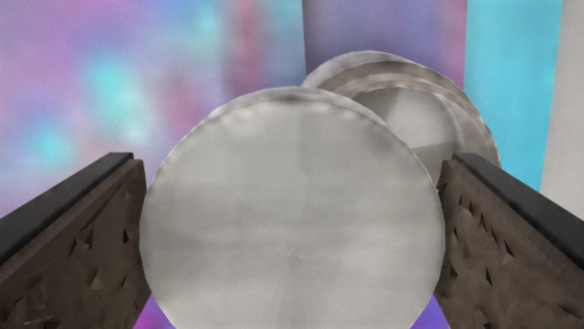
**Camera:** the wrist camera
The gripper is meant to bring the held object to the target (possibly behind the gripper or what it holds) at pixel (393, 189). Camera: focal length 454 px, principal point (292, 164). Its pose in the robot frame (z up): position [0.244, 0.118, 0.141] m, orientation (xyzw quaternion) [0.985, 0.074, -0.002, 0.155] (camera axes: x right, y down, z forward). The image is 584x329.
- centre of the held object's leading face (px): (292, 215)
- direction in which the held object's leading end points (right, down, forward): [0.01, -0.29, 0.96]
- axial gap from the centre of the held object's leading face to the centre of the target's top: 9.6 mm
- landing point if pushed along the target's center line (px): (293, 196)
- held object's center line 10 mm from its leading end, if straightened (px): (290, 239)

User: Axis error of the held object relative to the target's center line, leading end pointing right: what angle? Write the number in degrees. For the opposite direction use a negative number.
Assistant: -1

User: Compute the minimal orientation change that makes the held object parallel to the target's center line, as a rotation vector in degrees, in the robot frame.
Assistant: [1, -1, 0]

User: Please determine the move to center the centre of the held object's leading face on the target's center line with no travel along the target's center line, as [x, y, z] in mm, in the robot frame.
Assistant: [20.4, 4.9, 0.0]

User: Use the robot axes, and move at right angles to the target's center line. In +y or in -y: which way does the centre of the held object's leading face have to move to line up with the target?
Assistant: +y

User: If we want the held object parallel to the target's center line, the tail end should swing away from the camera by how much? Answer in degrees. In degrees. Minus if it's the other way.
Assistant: 1
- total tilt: 1°
